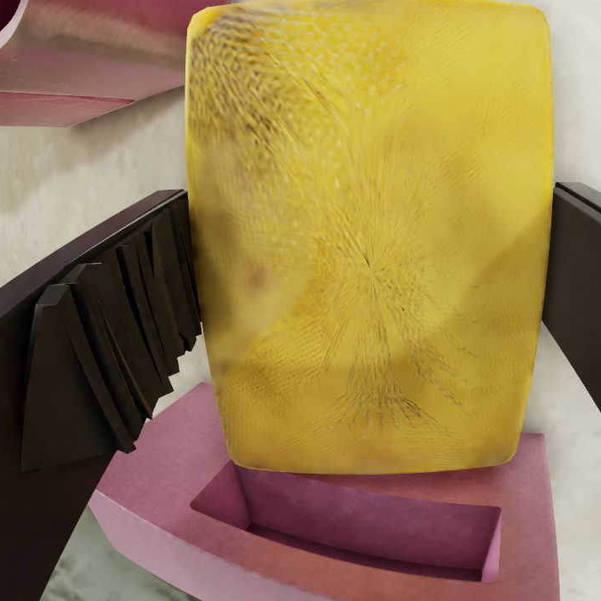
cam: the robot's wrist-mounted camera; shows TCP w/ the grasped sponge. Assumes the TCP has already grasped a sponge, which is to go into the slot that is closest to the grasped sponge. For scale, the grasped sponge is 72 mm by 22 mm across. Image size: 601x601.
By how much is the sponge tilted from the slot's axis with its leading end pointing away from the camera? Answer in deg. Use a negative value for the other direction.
1

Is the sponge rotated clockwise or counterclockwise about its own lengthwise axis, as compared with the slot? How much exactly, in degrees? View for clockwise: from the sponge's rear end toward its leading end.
16° counterclockwise

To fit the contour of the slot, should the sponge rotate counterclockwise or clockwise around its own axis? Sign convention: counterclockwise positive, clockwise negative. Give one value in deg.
-16

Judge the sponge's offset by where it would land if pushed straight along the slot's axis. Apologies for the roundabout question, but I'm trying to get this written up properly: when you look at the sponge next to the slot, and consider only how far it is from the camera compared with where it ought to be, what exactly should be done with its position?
Move it closer to the camera

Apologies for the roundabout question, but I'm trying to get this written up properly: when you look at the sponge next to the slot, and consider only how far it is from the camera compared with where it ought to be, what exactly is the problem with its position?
It's too far from the camera

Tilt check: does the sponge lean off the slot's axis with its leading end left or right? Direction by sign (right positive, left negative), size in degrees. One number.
0
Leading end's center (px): (372, 448)
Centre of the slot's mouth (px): (341, 520)
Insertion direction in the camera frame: [0.02, 0.99, 0.15]
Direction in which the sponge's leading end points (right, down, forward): [0.01, 0.98, 0.17]
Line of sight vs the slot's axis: 39°
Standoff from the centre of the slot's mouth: 5 mm
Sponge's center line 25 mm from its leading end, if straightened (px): (371, 370)
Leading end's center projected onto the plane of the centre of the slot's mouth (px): (372, 462)
